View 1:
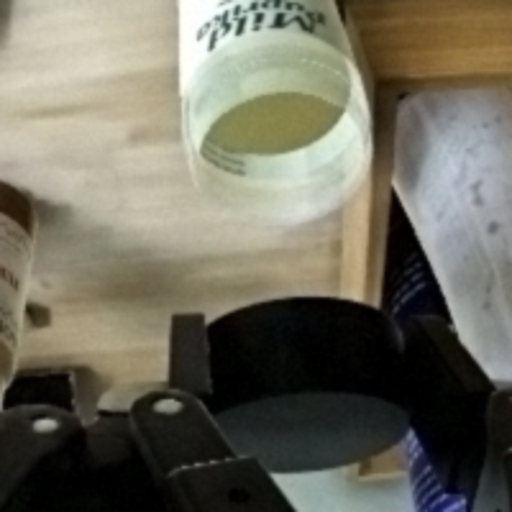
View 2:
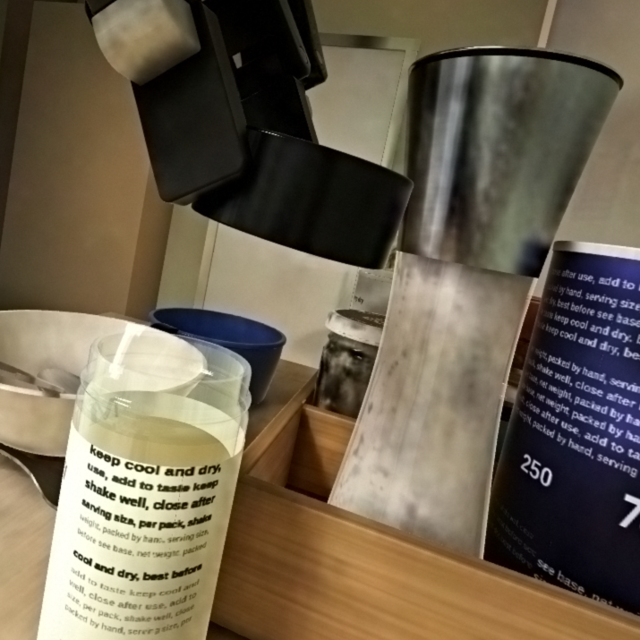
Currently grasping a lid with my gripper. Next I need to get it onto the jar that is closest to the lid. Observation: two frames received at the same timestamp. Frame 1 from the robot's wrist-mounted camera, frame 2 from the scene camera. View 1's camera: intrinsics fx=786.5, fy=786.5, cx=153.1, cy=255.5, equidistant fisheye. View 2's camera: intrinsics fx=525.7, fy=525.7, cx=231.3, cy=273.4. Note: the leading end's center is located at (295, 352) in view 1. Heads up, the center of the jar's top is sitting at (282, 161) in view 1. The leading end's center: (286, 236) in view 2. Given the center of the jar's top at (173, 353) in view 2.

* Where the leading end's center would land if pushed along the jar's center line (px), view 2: (257, 380)
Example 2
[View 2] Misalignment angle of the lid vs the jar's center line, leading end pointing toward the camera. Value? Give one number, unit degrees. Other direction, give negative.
-4
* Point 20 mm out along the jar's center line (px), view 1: (291, 221)
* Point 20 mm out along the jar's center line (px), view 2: (185, 281)
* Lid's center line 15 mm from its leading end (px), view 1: (300, 412)
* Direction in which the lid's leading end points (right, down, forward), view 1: [0.02, -0.82, 0.57]
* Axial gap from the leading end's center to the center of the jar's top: 37.0 mm
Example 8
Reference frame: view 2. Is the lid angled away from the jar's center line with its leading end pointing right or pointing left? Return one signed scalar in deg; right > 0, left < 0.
-7
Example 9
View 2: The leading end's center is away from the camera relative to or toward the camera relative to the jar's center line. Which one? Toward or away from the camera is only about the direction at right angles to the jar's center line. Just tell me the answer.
Toward
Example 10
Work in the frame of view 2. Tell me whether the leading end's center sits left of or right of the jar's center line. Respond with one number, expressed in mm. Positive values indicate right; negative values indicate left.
23.2
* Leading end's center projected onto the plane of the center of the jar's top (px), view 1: (281, 235)
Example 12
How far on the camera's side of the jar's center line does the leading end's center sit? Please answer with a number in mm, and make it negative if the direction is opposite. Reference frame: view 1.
-24.8
